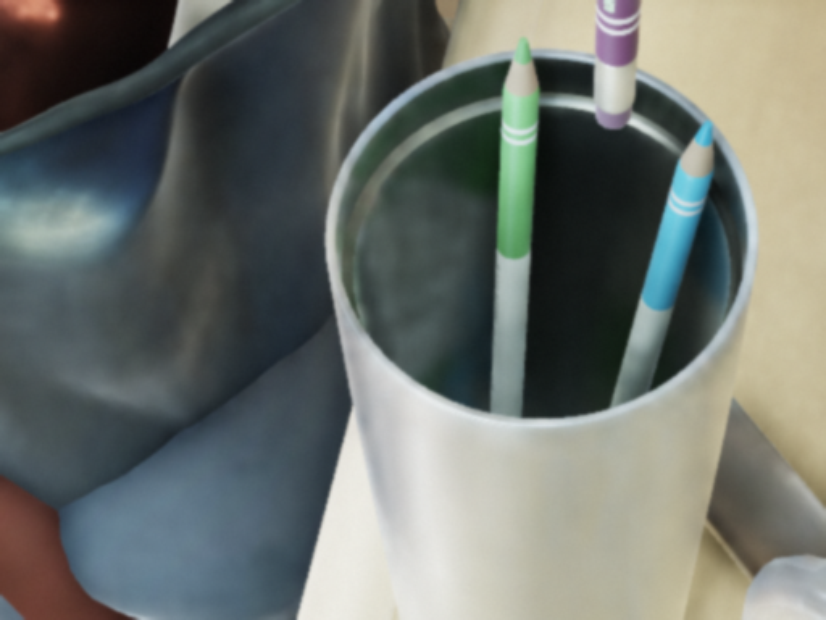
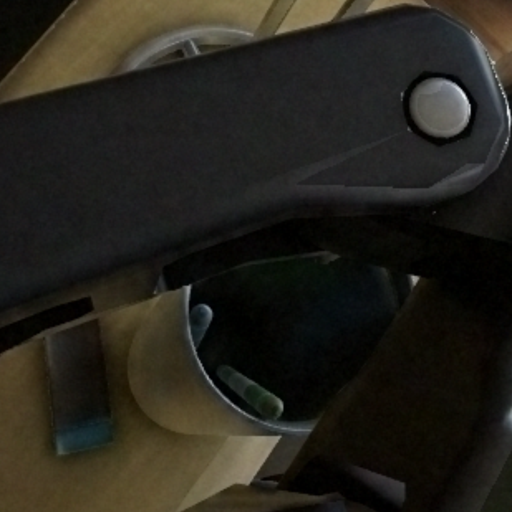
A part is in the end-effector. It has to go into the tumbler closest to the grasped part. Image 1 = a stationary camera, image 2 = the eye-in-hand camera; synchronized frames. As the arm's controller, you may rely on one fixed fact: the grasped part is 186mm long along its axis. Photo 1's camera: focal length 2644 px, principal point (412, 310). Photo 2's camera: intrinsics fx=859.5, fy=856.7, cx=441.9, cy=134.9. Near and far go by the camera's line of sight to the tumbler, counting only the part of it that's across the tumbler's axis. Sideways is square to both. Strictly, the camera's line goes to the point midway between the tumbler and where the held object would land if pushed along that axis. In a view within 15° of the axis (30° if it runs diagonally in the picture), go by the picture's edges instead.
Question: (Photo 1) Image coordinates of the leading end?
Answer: (613, 116)
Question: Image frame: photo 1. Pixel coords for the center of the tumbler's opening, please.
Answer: (541, 230)
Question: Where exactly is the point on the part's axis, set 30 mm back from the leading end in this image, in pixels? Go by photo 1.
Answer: (618, 17)
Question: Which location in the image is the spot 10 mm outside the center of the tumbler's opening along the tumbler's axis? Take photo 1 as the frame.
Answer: (541, 203)
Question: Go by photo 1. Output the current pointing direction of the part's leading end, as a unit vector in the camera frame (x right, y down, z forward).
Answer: [0.04, 0.45, 0.89]
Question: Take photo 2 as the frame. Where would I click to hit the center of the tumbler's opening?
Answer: (307, 306)
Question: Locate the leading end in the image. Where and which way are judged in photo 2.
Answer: (321, 253)
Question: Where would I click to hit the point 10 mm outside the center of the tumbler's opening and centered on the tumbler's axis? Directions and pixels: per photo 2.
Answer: (317, 301)
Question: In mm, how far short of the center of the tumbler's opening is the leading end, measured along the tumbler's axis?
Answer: 45 mm
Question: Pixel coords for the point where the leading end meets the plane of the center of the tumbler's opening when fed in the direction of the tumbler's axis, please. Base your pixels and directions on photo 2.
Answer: (279, 282)
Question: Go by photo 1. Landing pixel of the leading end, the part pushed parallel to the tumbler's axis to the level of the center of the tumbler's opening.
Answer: (607, 244)
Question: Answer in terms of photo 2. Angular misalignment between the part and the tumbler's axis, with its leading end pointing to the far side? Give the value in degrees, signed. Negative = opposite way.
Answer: 0
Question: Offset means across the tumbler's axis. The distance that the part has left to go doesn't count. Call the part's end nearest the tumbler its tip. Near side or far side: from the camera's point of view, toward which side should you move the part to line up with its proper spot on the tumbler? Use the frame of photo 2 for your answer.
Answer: Far side
